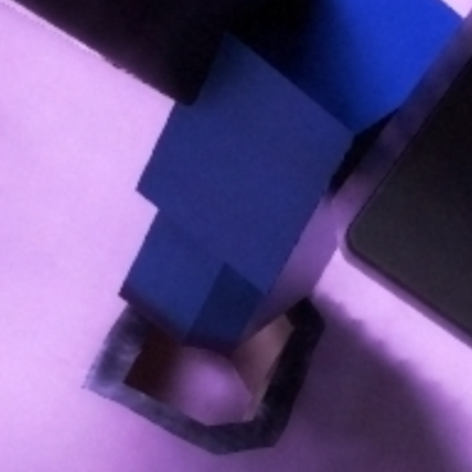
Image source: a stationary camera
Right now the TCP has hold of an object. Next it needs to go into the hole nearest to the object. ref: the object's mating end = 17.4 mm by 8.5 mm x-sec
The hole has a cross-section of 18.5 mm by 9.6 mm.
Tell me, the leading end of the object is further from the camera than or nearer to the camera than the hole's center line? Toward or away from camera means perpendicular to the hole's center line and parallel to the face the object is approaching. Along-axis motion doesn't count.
further
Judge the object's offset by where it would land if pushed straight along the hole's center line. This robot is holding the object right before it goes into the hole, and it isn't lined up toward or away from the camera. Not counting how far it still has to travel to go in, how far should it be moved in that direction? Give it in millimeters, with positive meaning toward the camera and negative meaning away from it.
+3.1 mm
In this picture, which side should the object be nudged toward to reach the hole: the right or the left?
It should be nudged toward the right.
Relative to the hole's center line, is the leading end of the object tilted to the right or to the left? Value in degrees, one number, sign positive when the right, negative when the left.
0.6
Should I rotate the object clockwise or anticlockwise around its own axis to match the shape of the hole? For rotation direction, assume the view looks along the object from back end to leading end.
anticlockwise
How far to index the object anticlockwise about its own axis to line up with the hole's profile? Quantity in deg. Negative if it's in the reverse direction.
17.5
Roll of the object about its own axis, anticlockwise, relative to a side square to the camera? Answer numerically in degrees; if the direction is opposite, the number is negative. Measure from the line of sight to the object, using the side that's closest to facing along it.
-16.5
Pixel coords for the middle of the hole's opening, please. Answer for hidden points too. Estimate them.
(219, 339)
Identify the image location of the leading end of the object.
(229, 285)
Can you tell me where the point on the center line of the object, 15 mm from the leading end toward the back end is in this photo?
(304, 143)
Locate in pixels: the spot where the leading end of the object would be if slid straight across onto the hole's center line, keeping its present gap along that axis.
(231, 317)
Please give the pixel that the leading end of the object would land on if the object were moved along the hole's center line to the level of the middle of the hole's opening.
(216, 308)
